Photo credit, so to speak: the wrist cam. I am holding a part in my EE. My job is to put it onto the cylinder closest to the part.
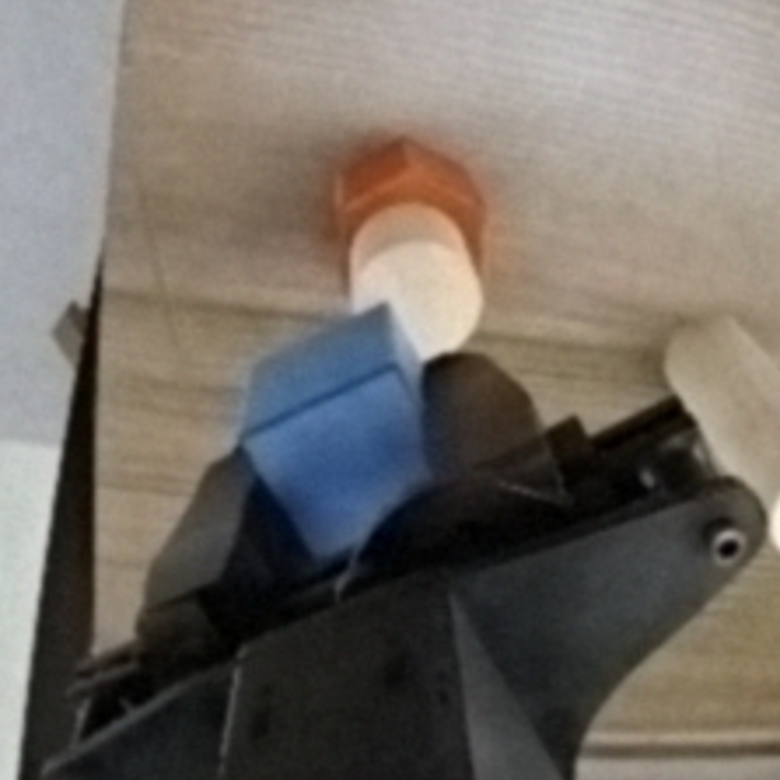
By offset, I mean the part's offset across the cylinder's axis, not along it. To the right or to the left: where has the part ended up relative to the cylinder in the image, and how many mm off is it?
To the left, 15.8 mm
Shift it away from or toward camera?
Toward
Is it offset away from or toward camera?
Away
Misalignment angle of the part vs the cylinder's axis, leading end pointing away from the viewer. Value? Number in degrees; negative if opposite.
1
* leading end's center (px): [350, 392]
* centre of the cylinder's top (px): [417, 303]
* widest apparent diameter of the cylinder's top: 131 px
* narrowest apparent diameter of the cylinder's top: 121 px
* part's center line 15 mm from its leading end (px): [352, 429]
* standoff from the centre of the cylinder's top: 33.5 mm
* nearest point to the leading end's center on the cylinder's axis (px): [431, 367]
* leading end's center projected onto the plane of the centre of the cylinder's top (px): [348, 325]
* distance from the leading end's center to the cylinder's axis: 16.1 mm
